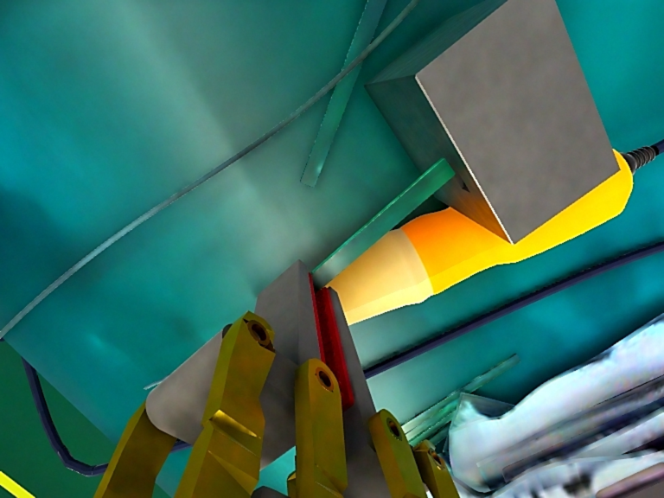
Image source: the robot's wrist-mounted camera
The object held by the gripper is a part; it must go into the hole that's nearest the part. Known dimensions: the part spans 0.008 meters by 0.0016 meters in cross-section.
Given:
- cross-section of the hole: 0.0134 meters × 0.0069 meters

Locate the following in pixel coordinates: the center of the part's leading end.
[449, 165]
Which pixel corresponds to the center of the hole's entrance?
[457, 177]
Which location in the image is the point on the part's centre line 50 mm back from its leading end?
[345, 255]
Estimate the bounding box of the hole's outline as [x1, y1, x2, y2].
[445, 161, 470, 192]
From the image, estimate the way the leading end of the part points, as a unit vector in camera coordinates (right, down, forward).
[0.74, -0.65, -0.20]
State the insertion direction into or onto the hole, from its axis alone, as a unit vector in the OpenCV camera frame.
[0.79, -0.60, -0.13]
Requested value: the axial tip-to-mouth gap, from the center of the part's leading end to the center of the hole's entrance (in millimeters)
2 mm
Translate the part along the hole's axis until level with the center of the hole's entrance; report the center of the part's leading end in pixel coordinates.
[453, 162]
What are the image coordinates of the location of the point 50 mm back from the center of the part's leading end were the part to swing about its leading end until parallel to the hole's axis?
[338, 248]
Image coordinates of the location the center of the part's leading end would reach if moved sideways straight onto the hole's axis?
[453, 180]
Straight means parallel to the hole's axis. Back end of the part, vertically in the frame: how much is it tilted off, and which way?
4°, down
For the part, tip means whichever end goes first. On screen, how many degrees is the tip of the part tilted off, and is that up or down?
4°, up
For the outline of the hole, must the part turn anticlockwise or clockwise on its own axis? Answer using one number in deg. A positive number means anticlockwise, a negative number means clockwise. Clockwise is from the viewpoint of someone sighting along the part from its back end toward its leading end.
5
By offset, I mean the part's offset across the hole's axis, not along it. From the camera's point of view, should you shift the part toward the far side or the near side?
The far side
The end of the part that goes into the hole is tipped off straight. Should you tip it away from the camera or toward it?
away
